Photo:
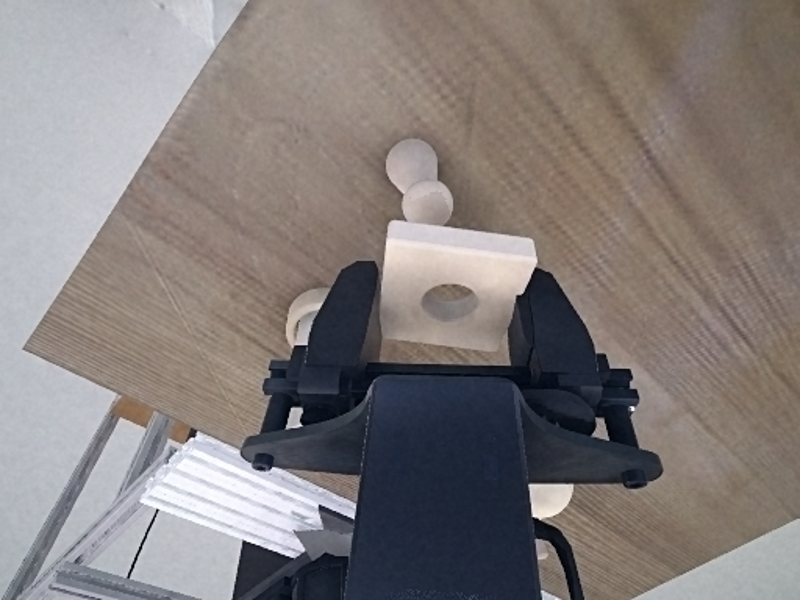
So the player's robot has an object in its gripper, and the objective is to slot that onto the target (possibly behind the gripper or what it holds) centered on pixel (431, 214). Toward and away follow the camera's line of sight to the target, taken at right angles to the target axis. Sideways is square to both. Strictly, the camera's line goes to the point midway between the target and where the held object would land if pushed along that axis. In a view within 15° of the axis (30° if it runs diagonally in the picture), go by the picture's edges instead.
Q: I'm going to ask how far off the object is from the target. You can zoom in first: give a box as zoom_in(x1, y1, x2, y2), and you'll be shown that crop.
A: zoom_in(340, 150, 600, 410)
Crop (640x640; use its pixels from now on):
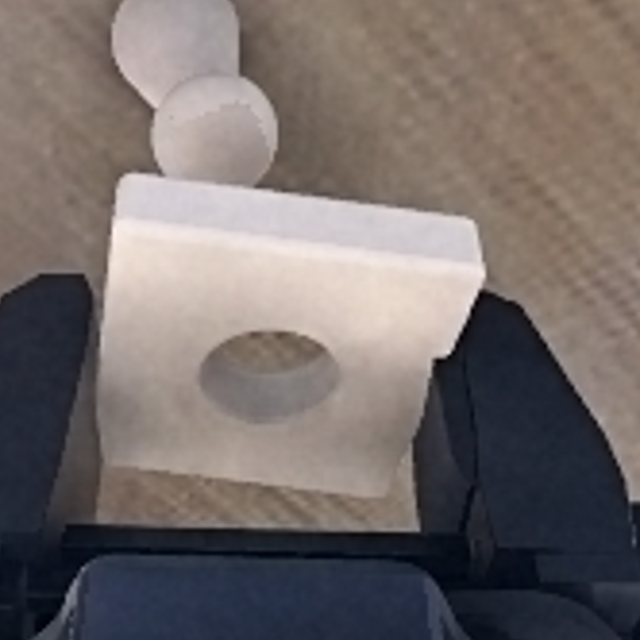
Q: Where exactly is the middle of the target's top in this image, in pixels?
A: (223, 160)
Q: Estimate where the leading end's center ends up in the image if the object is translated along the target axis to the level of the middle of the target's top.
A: (227, 216)
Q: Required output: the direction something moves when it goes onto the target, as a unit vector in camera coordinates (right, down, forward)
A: [-0.10, -0.55, 0.83]
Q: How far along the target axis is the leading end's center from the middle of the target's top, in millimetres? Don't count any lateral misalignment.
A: 32.2 mm
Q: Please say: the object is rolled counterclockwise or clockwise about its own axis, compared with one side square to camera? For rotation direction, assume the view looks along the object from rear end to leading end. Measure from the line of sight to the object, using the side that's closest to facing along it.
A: Clockwise
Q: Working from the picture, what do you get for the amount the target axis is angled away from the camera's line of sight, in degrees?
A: 25
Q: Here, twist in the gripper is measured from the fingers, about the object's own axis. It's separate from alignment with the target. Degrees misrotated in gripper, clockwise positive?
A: +9°
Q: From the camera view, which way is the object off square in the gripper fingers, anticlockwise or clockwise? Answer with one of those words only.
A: clockwise
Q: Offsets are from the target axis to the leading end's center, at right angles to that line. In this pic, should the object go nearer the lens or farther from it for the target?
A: Nearer
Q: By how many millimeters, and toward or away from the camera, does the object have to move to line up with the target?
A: 9.2 mm toward the camera.
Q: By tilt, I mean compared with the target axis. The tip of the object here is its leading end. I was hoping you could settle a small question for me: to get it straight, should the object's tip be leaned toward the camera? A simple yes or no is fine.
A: No
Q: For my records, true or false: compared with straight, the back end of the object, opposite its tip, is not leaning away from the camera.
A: False
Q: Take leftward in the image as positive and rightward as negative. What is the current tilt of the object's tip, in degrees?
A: -14°
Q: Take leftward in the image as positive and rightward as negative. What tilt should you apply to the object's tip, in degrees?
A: 14°
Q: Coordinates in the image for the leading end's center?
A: (266, 322)
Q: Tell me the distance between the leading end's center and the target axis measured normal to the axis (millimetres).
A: 9.6
